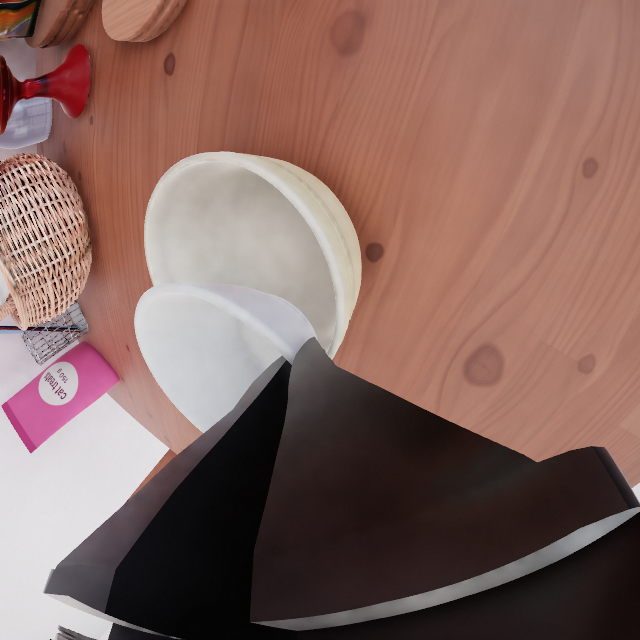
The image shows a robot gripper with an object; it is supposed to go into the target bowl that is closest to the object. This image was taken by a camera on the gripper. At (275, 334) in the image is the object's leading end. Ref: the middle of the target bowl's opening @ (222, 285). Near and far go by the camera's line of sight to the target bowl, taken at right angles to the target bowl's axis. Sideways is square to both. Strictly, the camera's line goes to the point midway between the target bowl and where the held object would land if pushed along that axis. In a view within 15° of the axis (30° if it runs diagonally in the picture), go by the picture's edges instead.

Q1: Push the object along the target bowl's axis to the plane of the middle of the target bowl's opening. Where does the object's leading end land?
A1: (278, 331)
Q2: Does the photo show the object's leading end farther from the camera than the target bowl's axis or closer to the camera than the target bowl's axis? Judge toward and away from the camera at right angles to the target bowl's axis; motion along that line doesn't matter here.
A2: closer
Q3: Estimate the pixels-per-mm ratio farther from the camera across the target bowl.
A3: 1.4
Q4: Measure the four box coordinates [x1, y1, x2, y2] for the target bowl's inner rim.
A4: [147, 160, 335, 384]
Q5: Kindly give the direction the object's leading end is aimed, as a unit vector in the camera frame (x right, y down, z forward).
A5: [0.42, -0.54, 0.73]
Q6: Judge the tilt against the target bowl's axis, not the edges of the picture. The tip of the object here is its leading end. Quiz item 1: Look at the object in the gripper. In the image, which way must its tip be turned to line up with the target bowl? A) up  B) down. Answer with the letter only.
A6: B
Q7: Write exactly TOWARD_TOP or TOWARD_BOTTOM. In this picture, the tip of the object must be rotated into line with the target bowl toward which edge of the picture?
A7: TOWARD_BOTTOM
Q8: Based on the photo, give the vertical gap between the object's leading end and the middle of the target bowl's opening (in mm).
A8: 2.1
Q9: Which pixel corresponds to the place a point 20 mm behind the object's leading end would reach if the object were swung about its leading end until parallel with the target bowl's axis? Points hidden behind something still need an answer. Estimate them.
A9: (247, 361)
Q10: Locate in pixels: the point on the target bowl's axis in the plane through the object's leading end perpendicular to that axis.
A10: (219, 287)
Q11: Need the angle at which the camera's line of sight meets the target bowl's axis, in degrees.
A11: 51
